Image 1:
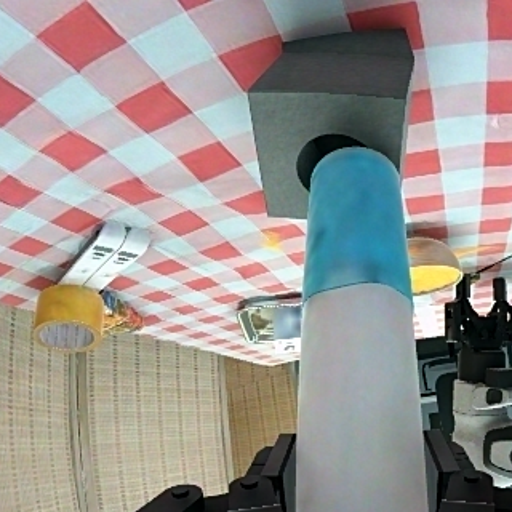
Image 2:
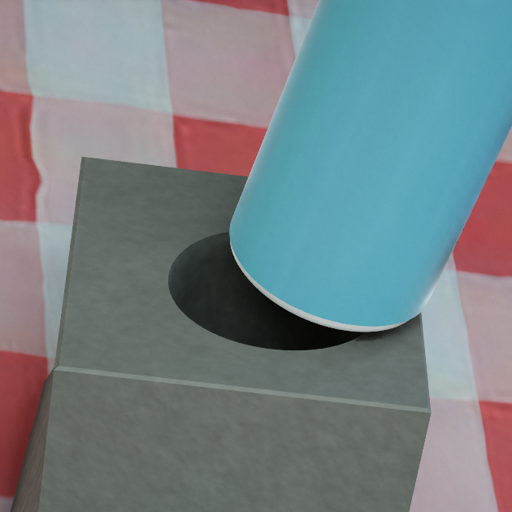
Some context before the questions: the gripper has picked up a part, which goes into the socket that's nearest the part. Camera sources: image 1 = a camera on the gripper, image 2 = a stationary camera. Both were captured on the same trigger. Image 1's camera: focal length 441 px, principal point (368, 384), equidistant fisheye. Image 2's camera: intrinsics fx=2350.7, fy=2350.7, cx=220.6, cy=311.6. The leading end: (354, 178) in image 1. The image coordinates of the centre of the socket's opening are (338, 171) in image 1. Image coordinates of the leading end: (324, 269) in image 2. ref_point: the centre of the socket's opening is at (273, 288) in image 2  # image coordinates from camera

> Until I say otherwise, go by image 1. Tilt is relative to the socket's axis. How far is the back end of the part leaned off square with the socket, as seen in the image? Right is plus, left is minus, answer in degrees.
11°

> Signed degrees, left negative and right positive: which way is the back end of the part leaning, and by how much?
+11°

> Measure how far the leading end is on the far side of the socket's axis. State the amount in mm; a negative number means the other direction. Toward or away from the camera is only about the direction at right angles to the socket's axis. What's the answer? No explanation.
-3.0

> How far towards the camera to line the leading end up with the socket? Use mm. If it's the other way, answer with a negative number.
-3.0

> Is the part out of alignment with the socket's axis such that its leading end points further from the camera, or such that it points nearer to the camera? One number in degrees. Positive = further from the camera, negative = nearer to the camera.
-1

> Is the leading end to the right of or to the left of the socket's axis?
right

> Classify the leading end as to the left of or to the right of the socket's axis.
right
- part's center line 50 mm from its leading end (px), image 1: (356, 248)
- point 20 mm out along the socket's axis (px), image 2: (287, 209)
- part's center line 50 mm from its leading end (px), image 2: (406, 80)
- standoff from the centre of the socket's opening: 6.1 mm
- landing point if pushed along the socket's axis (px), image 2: (320, 293)
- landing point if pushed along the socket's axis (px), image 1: (356, 172)

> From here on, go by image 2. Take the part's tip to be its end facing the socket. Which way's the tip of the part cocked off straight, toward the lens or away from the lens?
Away
